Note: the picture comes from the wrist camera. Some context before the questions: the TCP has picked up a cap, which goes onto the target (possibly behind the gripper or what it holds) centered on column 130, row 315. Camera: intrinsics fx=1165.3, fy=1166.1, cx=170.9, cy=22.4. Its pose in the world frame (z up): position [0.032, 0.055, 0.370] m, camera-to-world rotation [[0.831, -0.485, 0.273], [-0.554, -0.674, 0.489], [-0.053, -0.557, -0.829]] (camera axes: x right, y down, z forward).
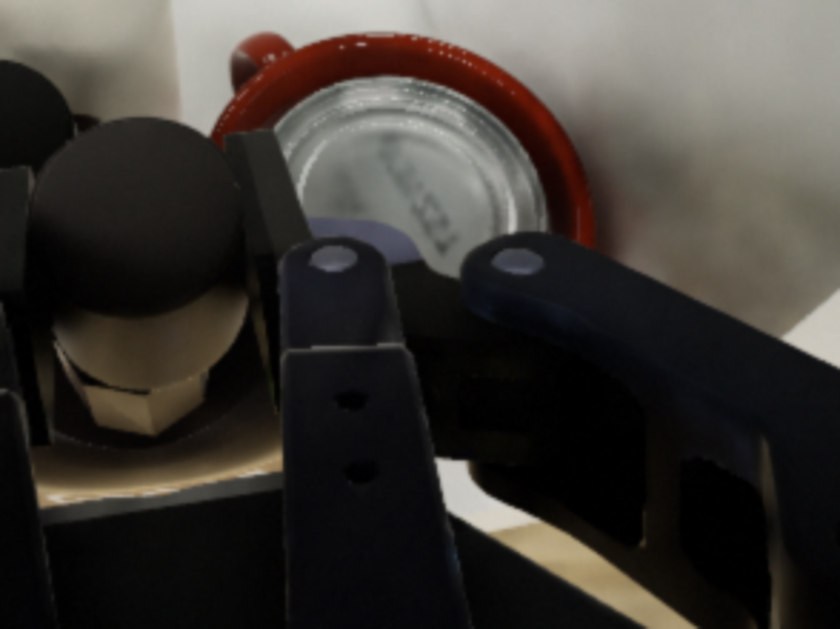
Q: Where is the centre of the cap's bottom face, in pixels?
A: [148, 291]
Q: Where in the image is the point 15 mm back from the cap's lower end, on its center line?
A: [141, 244]
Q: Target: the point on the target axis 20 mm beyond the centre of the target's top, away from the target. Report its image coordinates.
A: [119, 265]
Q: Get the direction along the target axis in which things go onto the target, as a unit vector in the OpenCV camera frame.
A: [0.05, 0.56, 0.83]
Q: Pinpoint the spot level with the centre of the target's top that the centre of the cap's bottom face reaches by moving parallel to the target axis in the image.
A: [152, 312]
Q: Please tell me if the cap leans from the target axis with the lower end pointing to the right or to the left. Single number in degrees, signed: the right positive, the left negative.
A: -1
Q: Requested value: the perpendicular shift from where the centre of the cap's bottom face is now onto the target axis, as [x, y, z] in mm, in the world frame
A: [-3.0, 1.5, 0.0]
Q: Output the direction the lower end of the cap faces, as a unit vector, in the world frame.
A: [-0.04, -0.05, -1.00]
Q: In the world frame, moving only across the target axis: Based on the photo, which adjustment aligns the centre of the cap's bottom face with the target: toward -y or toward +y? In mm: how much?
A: 1.5 mm +y
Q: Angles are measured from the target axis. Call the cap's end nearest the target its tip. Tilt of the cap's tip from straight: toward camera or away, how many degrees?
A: Toward, 4°
